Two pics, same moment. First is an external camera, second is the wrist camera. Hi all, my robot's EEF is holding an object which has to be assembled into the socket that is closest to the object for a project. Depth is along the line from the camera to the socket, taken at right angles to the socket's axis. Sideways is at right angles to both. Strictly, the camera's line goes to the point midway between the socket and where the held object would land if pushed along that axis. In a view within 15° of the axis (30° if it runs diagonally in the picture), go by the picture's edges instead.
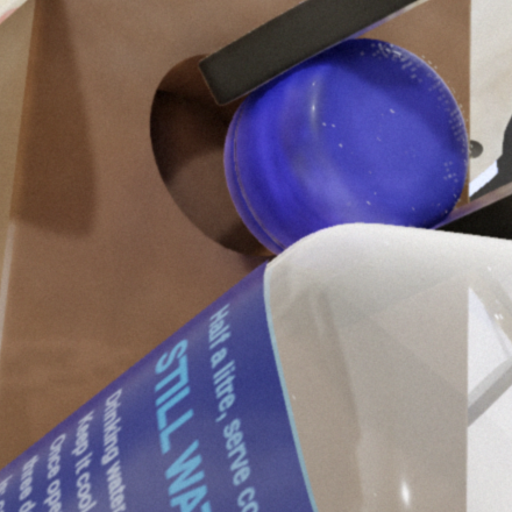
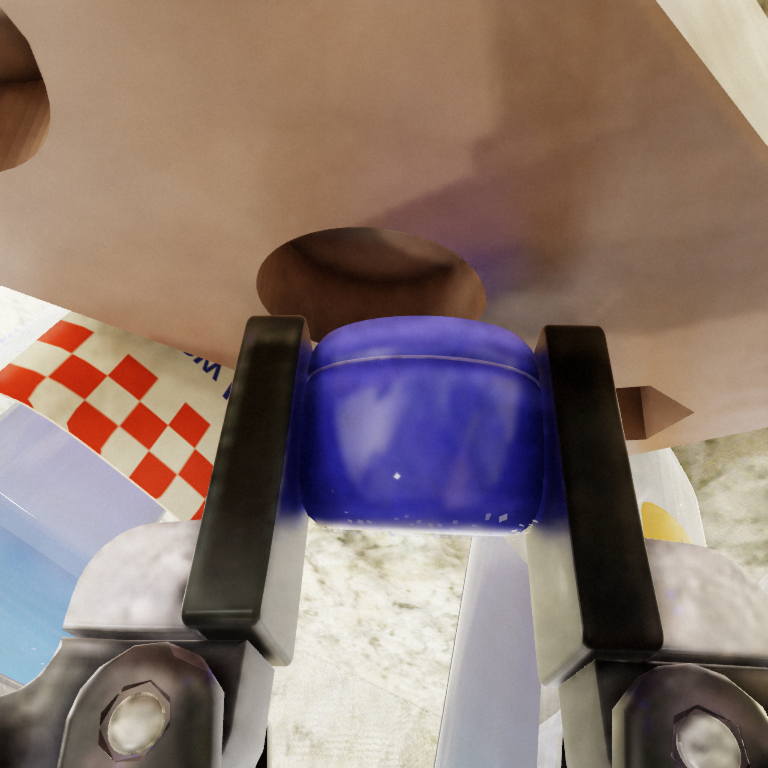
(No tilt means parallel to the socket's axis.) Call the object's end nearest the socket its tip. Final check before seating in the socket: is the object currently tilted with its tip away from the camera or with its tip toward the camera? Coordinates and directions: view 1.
It is tilted with its tip 10° away from the camera.

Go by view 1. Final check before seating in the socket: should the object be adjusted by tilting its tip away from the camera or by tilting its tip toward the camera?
It should be adjusted by tilting its tip 10° toward the camera.

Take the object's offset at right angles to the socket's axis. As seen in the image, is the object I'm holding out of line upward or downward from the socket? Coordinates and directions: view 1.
downward

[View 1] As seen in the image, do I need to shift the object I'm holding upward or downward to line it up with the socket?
upward

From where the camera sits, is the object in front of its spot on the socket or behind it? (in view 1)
behind

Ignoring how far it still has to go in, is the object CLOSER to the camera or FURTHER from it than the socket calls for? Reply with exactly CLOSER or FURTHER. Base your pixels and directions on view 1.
FURTHER
